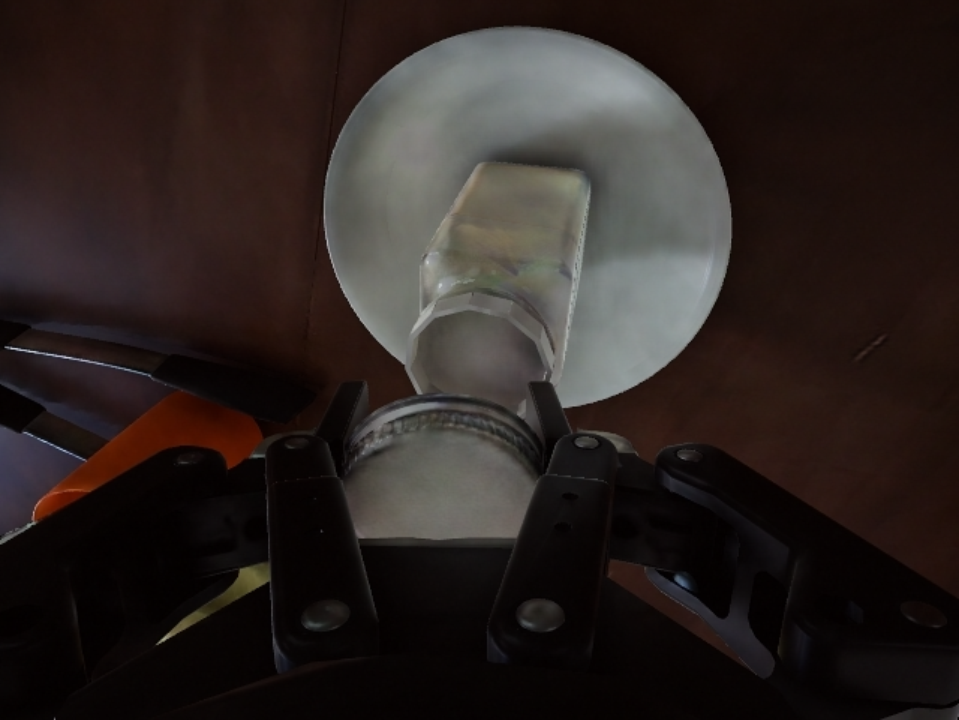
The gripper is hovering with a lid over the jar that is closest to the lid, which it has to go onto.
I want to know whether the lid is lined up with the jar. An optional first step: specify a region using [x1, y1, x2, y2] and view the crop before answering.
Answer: [220, 250, 580, 610]
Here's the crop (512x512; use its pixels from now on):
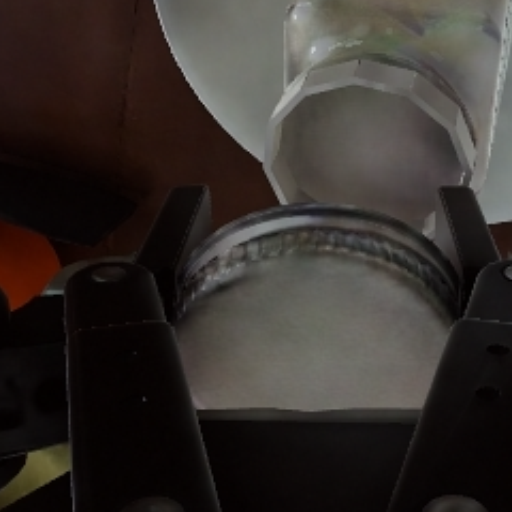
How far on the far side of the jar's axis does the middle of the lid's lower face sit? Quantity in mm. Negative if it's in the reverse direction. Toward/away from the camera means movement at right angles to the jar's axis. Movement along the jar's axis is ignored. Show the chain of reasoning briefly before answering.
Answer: Leading end at (319, 315), jar at (364, 170)
Gap along the axis ≈ 36.2 mm
Pushed straight on, it lands at (365, 177)
Its miss has a component of 6.5 px to the far side
Scale that way ≈ 4.4 px/mm
Offset = 6.5 / 4.4 = 1.5 mm
So: 1.5
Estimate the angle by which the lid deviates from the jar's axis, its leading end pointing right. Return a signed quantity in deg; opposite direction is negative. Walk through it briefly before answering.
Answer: Leading end at (319, 315)
10 mm back along its center line: (317, 364)
If it were straight, that would be at (303, 363)
The difference has a component of 13.0 px right
At about 6.97 px/mm, that's 13.0 / 6.97 = 1.9 mm
Its back end leans asin(1.9 / 10) = 11° that way, so its leading end points left
So: -11
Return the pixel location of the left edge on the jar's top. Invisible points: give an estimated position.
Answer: (264, 136)
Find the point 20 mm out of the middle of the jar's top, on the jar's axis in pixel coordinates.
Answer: (341, 240)
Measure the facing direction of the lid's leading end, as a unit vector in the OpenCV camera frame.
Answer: [0.00, -0.57, 0.82]
